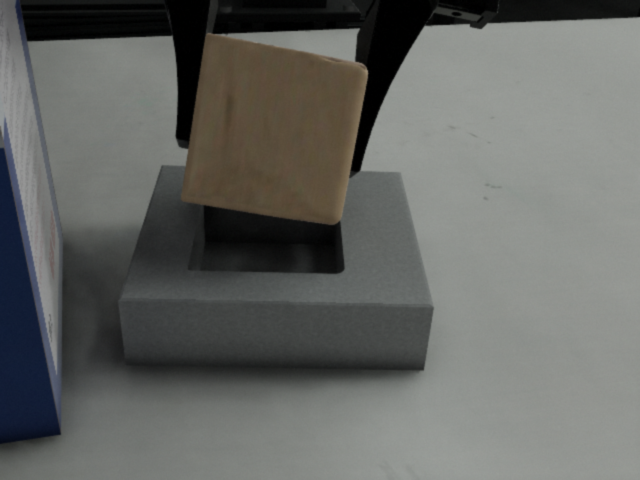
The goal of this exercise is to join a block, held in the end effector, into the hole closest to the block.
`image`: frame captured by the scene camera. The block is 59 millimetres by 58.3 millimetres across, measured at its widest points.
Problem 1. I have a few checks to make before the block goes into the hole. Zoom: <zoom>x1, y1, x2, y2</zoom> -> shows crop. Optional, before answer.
<zoom>110, 10, 450, 350</zoom>
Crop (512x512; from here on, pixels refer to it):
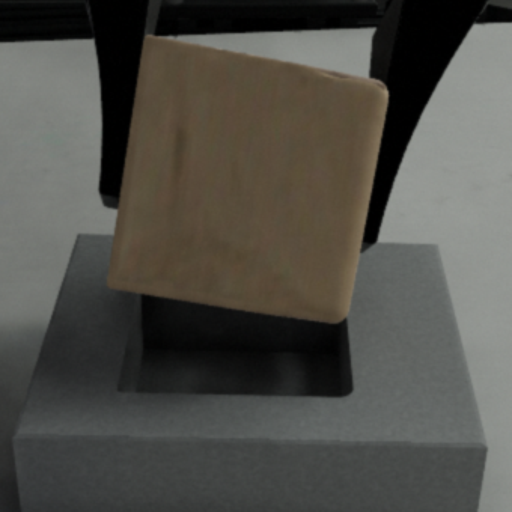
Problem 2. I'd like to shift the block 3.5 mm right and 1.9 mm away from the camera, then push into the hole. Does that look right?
Not yet. Swing the block's back end 9° left and 22° towards the camera, pivoting on its bottom. Then make that move, and guide it straight in.
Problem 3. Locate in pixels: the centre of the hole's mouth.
(239, 332)
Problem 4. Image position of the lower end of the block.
(226, 292)
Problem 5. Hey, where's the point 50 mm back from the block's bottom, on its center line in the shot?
(258, 102)
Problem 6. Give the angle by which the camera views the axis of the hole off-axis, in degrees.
58°
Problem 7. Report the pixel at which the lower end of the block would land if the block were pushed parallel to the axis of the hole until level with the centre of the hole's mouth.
(226, 336)
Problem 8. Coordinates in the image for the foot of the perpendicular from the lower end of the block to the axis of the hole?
(239, 288)
